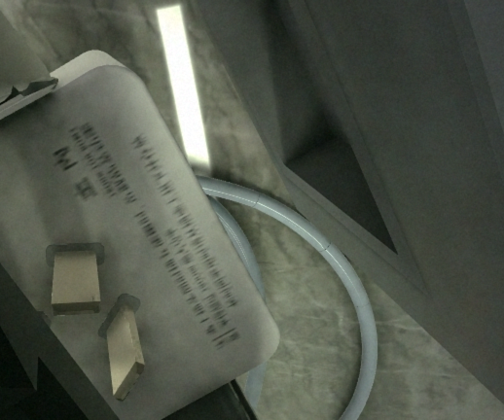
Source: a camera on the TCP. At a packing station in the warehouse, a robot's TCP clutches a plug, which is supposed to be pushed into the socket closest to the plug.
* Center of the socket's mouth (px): (277, 92)
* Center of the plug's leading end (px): (183, 171)
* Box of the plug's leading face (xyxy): [106, 47, 287, 340]
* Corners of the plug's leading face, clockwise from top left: (106, 47), (134, 62), (287, 340), (207, 226)
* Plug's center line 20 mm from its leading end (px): (102, 218)
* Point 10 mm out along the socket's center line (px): (238, 116)
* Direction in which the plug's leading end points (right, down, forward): [0.86, -0.50, -0.05]
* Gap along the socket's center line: 27 mm
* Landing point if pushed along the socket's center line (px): (294, 104)
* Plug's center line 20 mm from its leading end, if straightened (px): (103, 219)
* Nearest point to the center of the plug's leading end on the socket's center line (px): (173, 155)
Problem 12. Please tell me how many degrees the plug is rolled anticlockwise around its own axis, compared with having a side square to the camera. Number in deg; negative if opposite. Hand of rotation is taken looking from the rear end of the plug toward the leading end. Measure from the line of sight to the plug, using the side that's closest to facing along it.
-19
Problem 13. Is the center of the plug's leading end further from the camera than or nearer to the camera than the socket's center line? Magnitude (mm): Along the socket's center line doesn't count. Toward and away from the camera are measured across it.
7 mm nearer
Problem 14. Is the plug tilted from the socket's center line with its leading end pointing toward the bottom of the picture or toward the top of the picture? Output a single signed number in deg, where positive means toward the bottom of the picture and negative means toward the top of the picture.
1
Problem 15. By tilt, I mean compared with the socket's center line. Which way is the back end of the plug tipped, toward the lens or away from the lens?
Toward the lens
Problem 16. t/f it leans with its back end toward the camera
true
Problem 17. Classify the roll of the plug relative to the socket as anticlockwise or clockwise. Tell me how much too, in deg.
2° anticlockwise
